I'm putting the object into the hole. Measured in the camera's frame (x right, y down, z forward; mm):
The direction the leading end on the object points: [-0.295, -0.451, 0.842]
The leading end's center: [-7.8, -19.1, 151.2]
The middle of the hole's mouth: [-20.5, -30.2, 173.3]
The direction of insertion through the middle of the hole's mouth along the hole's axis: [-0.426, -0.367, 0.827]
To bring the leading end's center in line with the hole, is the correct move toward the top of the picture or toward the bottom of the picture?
up

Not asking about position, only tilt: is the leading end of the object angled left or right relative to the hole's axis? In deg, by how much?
8 degrees right

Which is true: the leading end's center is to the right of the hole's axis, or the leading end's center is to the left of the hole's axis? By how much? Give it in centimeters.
0.1 cm right

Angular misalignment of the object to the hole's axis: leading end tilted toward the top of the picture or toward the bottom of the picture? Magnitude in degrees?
4 degrees up
